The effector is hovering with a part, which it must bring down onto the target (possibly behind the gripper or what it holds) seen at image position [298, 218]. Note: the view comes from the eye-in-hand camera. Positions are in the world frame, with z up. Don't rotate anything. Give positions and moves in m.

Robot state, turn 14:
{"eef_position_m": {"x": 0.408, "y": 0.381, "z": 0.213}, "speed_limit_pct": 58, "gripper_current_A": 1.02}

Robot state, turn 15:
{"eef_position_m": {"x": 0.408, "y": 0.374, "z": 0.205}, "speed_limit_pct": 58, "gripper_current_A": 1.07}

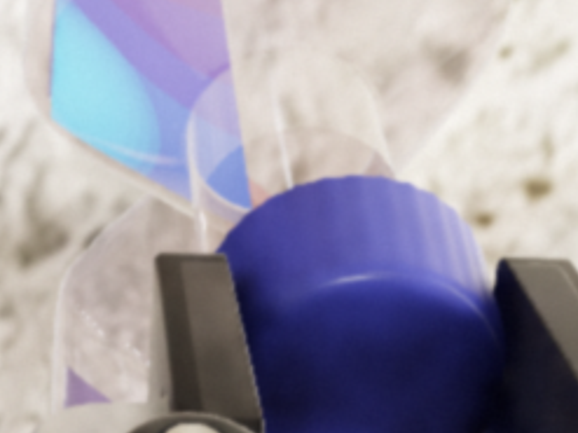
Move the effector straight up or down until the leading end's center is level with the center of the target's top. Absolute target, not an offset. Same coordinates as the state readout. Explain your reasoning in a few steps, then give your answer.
Now at {"x": 0.408, "y": 0.374, "z": 0.205}
Move by {"x": 0.000, "y": 0.000, "z": -0.024}
x: 0.408 + 0.000 = 0.408
y: 0.374 + 0.000 = 0.374
z: 0.205 - 0.024 = 0.181
Final answer: {"x": 0.408, "y": 0.374, "z": 0.181}
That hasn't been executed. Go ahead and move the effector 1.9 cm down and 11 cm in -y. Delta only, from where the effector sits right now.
{"x": 0.000, "y": -0.110, "z": -0.019}
